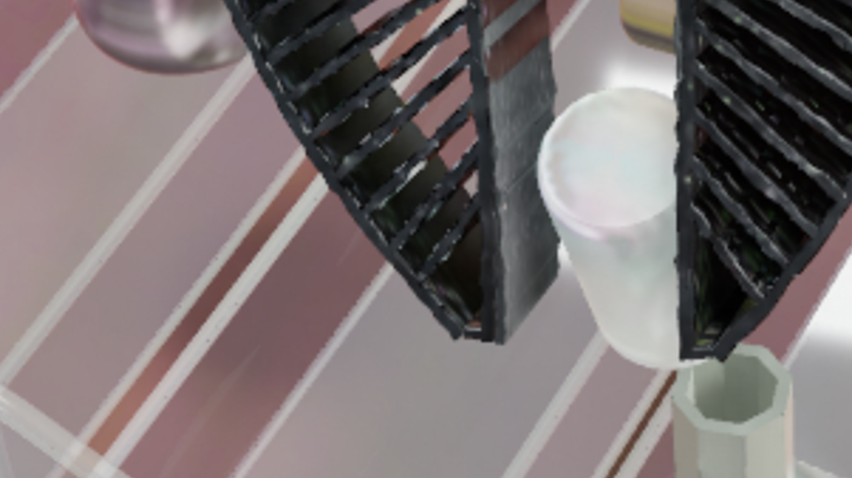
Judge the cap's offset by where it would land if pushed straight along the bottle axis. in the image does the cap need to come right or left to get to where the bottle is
right

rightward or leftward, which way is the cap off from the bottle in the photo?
leftward

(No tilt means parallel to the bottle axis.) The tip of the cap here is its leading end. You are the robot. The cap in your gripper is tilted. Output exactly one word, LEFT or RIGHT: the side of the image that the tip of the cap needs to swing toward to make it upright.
LEFT

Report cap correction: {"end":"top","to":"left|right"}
{"end":"top","to":"right"}

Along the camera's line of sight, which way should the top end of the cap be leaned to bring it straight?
Away from the camera

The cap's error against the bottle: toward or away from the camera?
Away
